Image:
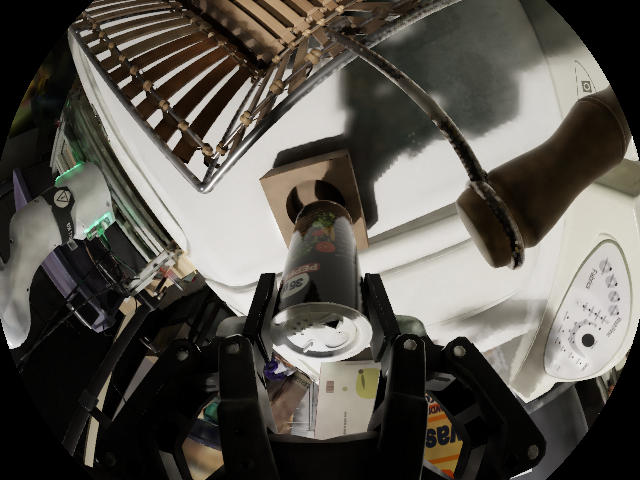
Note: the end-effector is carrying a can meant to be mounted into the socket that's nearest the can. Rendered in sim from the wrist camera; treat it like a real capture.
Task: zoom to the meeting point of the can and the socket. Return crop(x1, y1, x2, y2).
crop(190, 140, 480, 430)
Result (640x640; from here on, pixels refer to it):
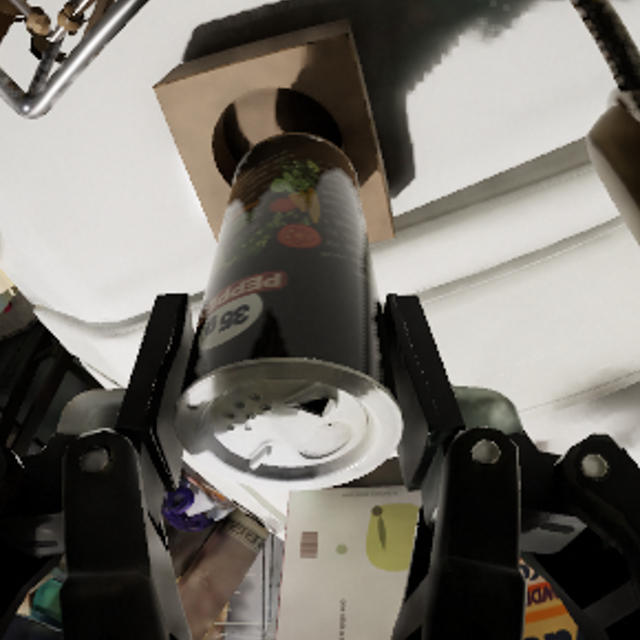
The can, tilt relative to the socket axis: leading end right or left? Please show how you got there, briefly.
Leading end at (295, 190)
50 mm back along its center line: (292, 289)
If it were straight, that would be at (275, 293)
The difference has a component of 15.6 px right
At about 4.22 px/mm, that's 15.6 / 4.22 = 3.7 mm
Its back end leans asin(3.7 / 50) = 4° that way, so its leading end points left
Answer: Left
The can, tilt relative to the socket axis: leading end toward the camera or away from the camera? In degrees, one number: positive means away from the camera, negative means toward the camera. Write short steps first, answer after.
If it were straight, the can would be seen about 30° from end-on
It's seen about 28° from end-on
Its back end leans 30 - 28 = 2° toward the camera, so its leading end points away from the camera
Answer: 2
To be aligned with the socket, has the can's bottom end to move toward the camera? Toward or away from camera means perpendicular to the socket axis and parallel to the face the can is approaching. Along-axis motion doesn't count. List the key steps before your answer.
Leading end at (295, 190), socket at (276, 150)
Gap along the axis ≈ 11.7 mm
Pushed straight in, it lands at (298, 174)
Its miss has a component of 17.4 px away from the camera
Scale that way ≈ 2.65 px/mm
Offset = 17.4 / 2.65 = 6.6 mm
Answer: Yes
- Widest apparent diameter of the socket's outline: 132 px
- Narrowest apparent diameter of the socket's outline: 119 px
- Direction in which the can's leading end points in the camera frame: [0.03, -0.51, 0.86]
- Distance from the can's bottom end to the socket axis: 11.1 mm
